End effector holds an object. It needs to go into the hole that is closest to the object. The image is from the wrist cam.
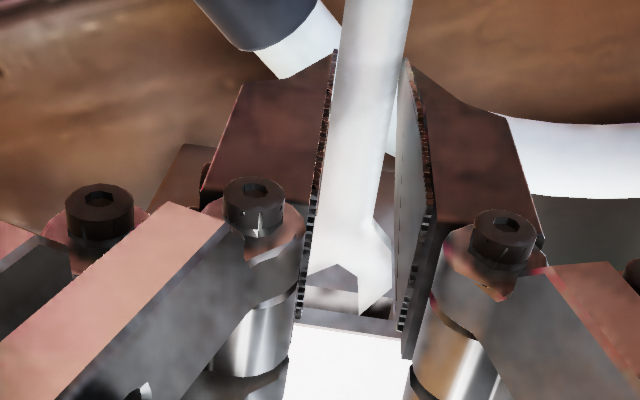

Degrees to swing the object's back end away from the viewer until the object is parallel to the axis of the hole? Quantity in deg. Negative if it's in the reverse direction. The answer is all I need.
1.4
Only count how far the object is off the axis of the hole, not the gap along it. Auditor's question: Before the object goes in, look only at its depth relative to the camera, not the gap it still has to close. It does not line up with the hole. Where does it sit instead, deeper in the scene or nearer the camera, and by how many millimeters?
Nearer the camera, 4 mm
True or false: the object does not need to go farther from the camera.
False
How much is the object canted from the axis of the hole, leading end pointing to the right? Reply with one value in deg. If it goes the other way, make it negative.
-0.5
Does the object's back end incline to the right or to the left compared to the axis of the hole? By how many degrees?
0.5° right
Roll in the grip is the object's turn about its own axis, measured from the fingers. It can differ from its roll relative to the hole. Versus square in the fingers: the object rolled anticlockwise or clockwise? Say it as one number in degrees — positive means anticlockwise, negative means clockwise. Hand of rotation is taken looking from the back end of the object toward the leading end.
-0.4
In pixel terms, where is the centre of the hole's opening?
(330, 299)
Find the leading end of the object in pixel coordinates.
(329, 306)
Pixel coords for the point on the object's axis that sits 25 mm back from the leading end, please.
(344, 215)
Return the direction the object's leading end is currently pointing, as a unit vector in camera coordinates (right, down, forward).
[-0.12, 0.82, 0.56]
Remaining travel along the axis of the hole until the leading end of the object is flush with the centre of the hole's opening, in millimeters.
2 mm
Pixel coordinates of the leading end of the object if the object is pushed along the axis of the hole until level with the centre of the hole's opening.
(328, 311)
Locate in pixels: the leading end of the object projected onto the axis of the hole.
(331, 294)
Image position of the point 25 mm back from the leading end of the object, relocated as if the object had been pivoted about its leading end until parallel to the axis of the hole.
(344, 213)
